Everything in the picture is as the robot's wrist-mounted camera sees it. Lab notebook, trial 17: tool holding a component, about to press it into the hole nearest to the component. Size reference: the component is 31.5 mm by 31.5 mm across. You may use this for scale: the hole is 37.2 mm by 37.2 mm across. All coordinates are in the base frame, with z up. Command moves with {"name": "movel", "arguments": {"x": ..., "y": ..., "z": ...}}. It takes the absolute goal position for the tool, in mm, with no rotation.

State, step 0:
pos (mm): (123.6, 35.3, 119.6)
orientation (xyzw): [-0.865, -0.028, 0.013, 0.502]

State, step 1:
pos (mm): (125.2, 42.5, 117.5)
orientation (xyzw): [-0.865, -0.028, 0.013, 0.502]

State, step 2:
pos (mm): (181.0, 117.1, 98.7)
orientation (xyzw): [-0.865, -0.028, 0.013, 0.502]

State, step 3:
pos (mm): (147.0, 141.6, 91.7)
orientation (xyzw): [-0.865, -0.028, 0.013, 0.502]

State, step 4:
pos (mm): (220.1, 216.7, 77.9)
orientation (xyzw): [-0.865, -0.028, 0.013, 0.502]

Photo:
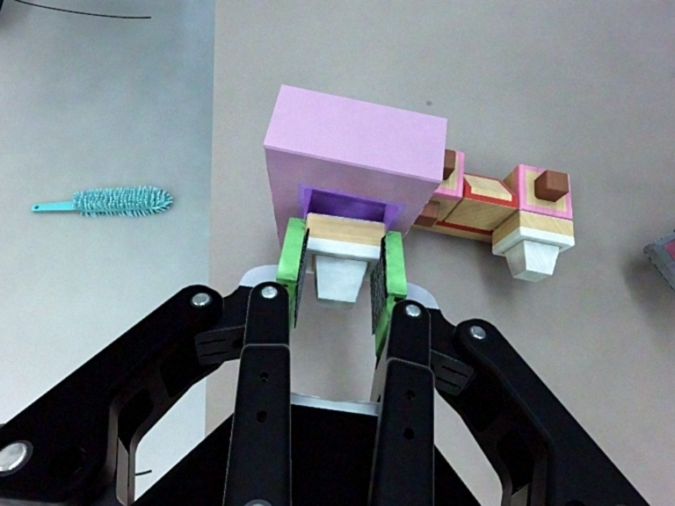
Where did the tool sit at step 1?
(125.2, 42.5, 117.5)
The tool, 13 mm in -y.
{"name": "movel", "arguments": {"x": 220.1, "y": 203.7, "z": 77.9}}
